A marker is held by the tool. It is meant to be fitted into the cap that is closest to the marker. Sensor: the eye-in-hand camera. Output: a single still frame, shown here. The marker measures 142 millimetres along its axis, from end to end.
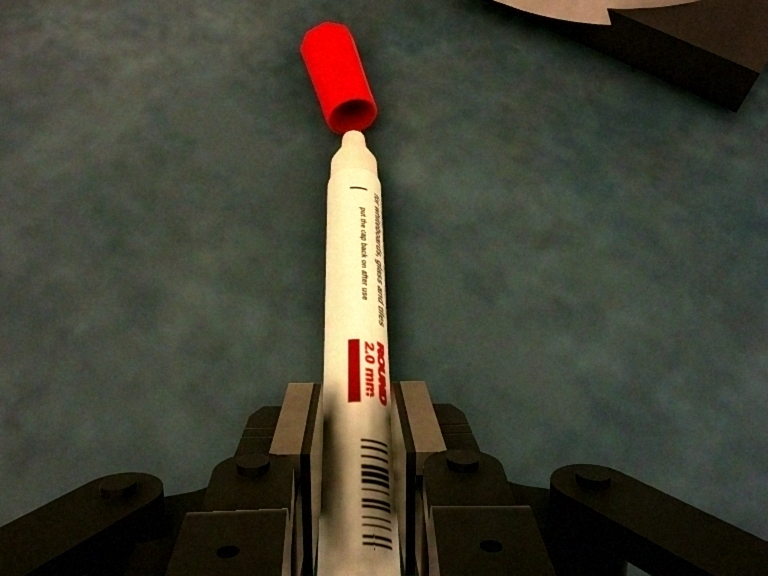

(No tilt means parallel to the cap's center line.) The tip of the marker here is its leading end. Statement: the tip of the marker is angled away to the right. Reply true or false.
true
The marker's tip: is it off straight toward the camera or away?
Away, by 12°.
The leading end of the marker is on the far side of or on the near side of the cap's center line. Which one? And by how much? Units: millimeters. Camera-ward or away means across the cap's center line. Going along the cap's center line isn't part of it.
Far side, 2.3 mm
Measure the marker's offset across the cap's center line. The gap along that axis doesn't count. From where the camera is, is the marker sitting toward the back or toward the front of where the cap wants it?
back
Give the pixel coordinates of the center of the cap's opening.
(352, 116)
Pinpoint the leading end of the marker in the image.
(353, 126)
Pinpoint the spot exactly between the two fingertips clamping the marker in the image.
(357, 440)
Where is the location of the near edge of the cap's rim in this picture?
(347, 101)
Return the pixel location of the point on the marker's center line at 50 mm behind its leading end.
(355, 252)
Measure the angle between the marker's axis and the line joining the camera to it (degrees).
39 degrees
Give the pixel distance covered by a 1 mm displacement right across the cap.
3.4
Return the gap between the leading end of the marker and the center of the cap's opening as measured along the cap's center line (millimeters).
1.5 mm
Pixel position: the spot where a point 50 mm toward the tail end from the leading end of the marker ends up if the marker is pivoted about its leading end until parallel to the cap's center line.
(401, 263)
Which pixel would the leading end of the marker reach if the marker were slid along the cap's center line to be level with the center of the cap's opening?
(352, 122)
